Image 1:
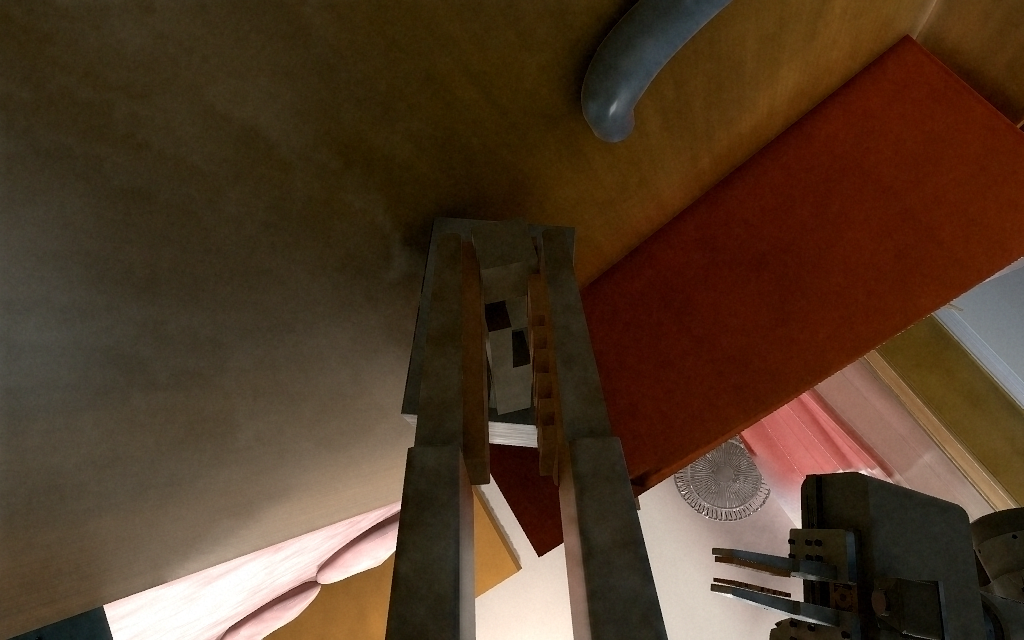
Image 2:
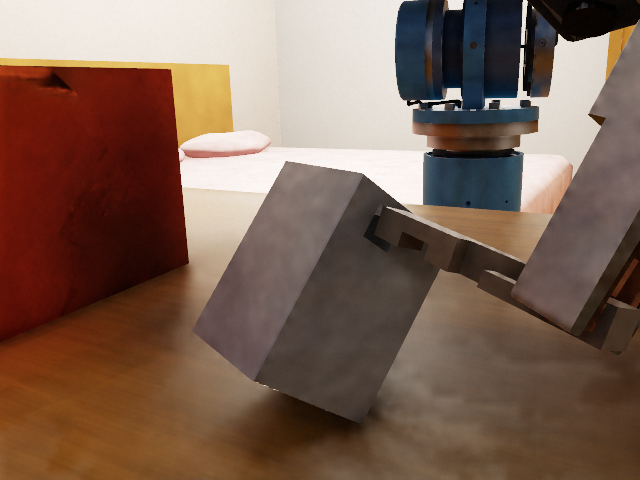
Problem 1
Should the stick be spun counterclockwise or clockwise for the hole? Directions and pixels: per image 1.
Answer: Clockwise
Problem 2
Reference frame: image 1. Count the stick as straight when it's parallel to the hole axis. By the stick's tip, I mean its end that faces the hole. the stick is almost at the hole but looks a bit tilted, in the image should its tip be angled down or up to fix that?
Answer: its tip should be angled up.
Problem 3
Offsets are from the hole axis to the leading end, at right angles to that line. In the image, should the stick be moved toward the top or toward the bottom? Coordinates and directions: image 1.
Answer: Top
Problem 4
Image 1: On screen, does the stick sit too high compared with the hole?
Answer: No
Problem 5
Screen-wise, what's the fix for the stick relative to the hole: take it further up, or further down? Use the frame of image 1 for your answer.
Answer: Take it further up on the screen.
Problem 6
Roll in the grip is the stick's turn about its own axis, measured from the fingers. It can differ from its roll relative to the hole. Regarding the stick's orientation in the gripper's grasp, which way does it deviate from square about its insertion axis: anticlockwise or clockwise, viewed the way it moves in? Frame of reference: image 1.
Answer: Anticlockwise
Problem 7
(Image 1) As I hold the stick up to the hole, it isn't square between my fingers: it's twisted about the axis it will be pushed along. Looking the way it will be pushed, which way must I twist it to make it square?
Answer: Clockwise
